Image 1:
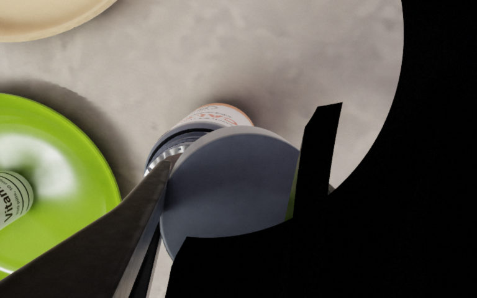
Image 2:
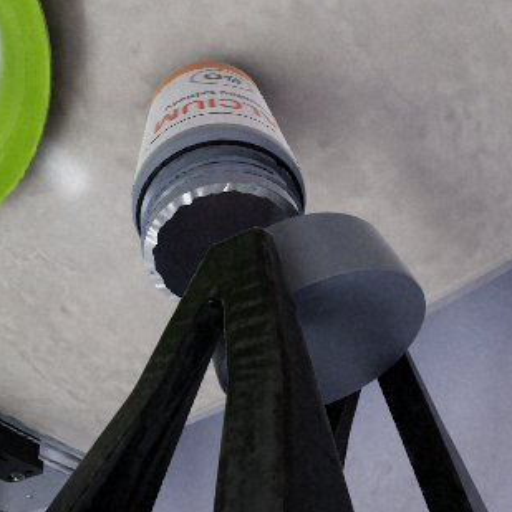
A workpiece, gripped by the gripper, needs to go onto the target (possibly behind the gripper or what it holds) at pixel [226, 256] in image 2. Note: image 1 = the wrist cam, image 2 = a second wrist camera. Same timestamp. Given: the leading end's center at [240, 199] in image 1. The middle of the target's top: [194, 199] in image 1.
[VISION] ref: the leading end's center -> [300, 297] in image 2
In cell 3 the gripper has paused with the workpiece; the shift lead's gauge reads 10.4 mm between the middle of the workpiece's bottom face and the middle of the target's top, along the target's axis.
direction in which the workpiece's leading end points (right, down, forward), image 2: [-0.33, -0.66, 0.68]
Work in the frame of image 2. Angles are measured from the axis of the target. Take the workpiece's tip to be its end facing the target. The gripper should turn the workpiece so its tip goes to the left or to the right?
So the tip goes to the right.
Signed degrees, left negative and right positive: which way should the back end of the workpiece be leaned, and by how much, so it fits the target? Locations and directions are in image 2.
-7°
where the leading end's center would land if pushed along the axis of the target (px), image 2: [291, 269]
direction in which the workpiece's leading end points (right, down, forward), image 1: [-0.09, -0.17, 0.98]
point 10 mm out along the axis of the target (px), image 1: [190, 210]
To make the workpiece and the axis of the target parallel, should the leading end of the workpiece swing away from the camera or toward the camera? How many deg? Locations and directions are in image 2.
away, 3°
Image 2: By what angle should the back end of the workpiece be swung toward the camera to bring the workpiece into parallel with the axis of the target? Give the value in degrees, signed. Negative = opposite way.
3
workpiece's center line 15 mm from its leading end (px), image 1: [245, 215]
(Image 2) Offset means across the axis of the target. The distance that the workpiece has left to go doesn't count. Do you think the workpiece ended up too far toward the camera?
No
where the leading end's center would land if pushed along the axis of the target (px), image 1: [241, 188]
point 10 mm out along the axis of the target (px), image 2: [231, 283]
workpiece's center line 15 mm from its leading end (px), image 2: [324, 344]
